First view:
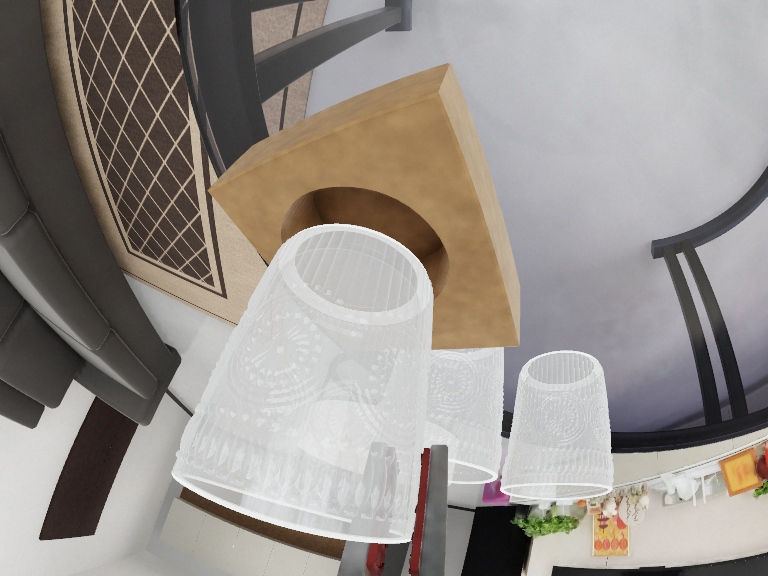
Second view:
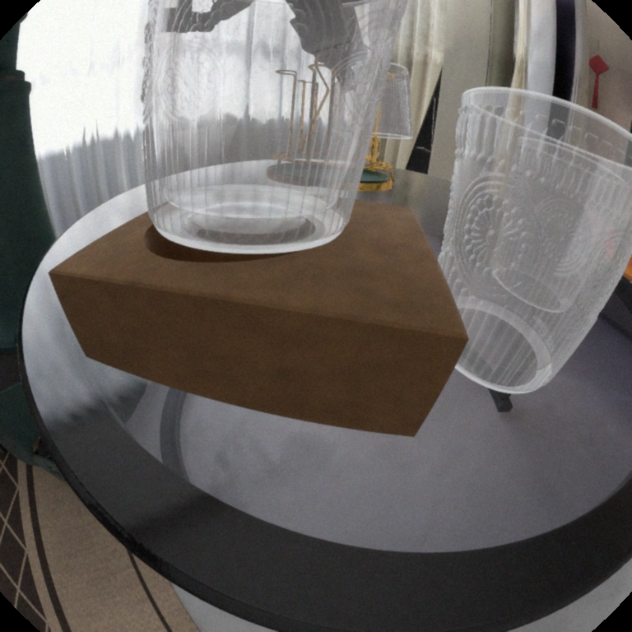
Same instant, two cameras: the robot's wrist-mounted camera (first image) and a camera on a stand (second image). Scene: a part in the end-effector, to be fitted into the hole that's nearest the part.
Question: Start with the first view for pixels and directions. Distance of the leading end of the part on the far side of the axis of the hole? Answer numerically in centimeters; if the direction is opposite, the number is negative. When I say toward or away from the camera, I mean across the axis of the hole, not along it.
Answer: 0.89

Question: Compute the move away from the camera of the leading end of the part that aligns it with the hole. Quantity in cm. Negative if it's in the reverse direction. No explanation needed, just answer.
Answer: -0.89

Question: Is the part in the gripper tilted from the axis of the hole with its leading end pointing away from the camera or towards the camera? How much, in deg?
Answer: 1° towards
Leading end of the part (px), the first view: (354, 276)
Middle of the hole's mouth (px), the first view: (360, 260)
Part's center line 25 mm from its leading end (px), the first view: (340, 326)
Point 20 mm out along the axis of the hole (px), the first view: (345, 297)
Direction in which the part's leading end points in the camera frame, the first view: [0.18, -0.79, 0.58]
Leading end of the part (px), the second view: (248, 220)
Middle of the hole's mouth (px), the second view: (238, 220)
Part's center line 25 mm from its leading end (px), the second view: (254, 149)
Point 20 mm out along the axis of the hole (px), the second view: (237, 168)
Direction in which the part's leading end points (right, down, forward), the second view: [-0.14, 0.81, 0.57]
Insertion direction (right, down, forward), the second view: [-0.06, 0.80, 0.60]
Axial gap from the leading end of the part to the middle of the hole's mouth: 0.21 cm
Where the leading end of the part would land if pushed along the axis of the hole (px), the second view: (248, 226)
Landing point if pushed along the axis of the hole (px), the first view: (356, 272)

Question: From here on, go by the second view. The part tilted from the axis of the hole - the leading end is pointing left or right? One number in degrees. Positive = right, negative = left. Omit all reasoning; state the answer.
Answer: -5

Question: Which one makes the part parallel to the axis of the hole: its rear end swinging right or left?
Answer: Left
